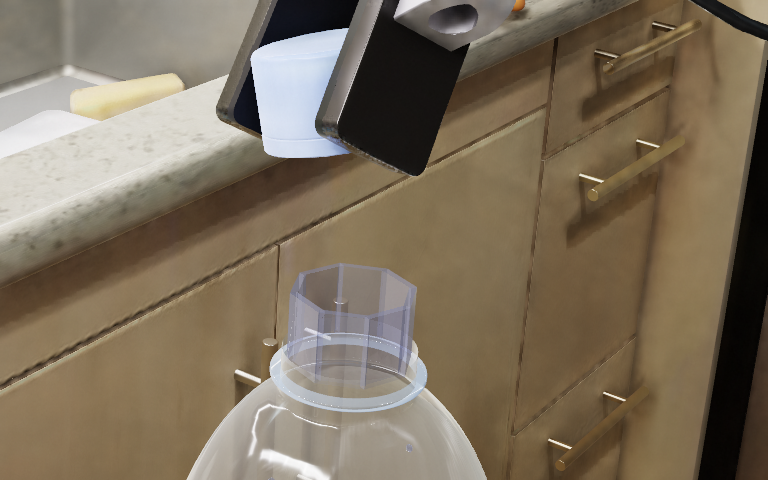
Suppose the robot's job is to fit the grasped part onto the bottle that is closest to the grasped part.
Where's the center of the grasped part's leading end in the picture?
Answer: [344, 138]

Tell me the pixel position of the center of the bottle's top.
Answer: [354, 289]

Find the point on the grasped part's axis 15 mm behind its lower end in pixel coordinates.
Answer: [331, 59]

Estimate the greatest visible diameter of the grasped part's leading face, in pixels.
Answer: 161 px

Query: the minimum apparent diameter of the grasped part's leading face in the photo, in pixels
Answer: 31 px

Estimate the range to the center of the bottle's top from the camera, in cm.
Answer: 32.3 cm

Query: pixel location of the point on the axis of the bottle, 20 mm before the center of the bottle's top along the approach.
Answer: [360, 192]

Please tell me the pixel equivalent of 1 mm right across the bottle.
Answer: 5.2

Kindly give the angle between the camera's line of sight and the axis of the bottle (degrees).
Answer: 64.7°

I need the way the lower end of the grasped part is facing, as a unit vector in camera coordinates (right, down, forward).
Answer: [0.15, 0.96, 0.25]

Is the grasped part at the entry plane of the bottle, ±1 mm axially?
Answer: no

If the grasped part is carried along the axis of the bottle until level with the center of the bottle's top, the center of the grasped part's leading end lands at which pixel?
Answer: [335, 277]

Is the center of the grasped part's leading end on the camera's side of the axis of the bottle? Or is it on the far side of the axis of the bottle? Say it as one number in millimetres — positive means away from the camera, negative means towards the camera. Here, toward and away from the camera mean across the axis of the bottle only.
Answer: +5.0

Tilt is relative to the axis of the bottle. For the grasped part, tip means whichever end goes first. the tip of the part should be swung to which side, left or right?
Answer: left

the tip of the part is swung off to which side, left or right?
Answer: right

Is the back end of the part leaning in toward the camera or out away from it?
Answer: away

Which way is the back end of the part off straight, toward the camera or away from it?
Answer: Away from the camera, by 8.9°.

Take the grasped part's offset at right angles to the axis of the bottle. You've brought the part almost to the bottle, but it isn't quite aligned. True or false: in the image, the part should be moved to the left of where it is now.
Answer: False
